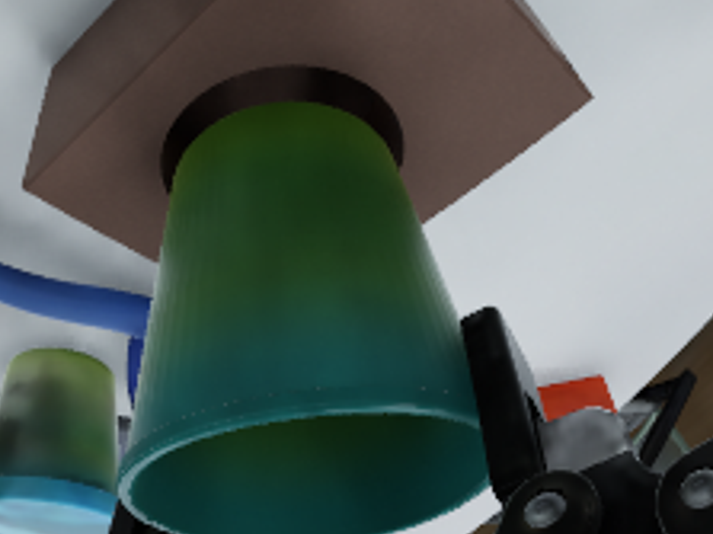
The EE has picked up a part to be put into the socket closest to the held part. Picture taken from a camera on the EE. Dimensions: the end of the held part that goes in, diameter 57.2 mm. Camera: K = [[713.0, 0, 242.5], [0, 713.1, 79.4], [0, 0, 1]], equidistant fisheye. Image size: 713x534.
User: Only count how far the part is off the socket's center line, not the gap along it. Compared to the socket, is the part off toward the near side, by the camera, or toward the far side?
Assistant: Toward the far side, 3 mm.
